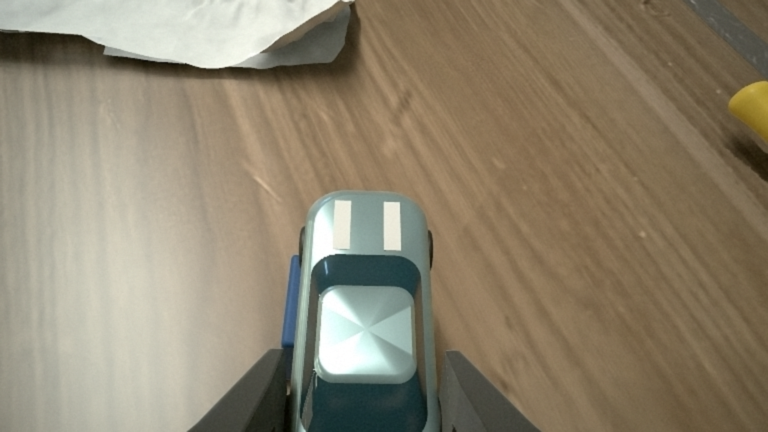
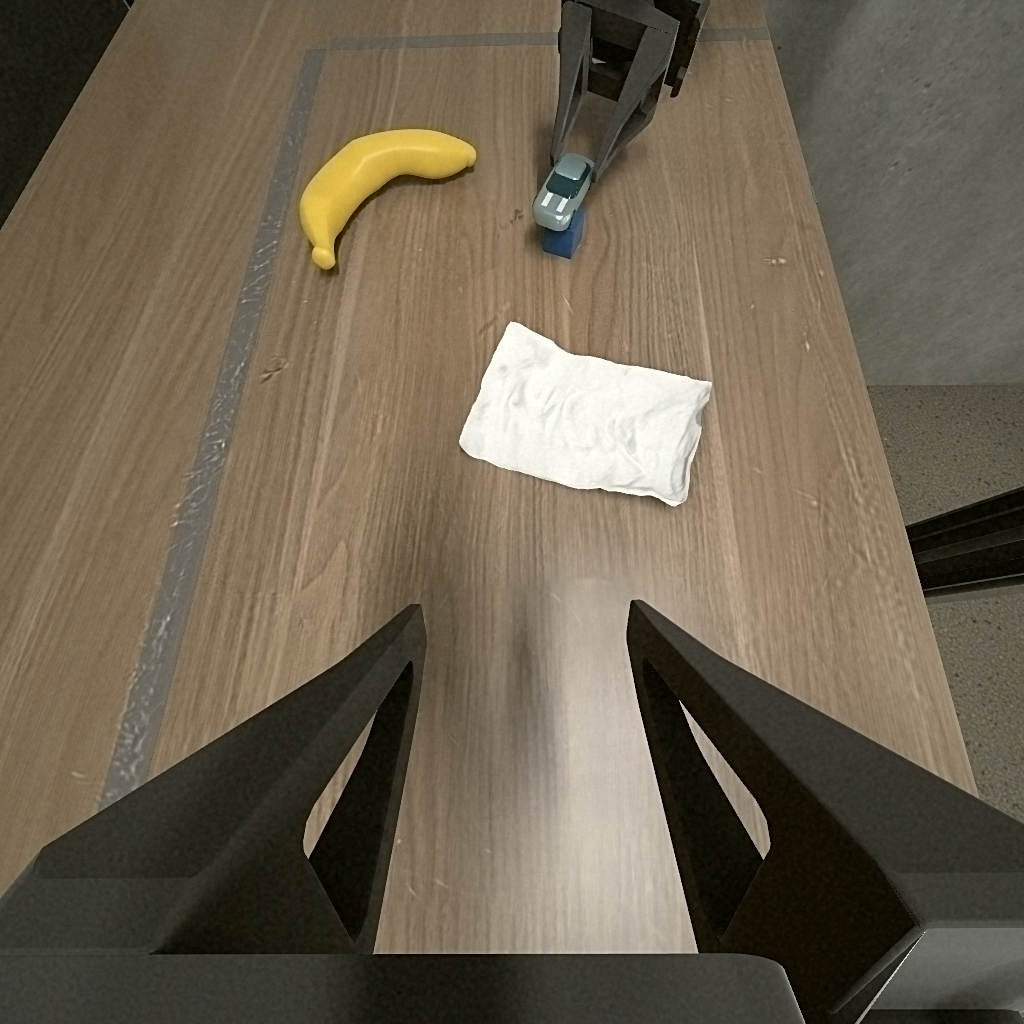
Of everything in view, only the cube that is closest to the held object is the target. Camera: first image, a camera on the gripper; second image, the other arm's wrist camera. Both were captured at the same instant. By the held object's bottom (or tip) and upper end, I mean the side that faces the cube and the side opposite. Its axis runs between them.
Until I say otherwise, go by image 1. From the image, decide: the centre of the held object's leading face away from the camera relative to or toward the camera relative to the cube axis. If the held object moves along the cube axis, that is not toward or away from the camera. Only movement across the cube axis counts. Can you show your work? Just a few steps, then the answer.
Image 1: bottom at [364, 338], cube at [337, 300]
Image 2: bottom at [562, 199], cube at [564, 216]
Let g be the gap along the axis, d the offset away from image 1's camera, and s the offset to the right in image 1
s ≈ 8.6 mm
In image 1 it looks -7.5 mm out along the axis: 0.45 g + 0.89 d - 0.06 s = -7.5
In image 2 it looks 10.3 mm out along the axis: 0.81 g - 0.51 d + 0.29 s = 10.3
Solving: g = 3.6 mm, d = -9.6 mm
Final answer: toward
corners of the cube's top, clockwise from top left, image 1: [290, 252], [387, 259], [388, 352], [279, 346]
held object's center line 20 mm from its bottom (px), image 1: [366, 299]
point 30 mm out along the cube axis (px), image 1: [350, 235]
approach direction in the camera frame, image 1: [-0.16, 0.57, 0.81]
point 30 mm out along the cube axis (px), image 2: [568, 174]
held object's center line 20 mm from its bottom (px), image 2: [567, 173]
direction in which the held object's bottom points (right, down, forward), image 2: [-0.06, 0.28, 0.96]
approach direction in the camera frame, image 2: [0.03, 0.32, 0.95]
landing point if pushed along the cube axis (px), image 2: [562, 204]
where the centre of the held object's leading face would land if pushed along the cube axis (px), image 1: [362, 344]
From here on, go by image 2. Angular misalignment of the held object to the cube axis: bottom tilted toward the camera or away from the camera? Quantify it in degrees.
away, 2°
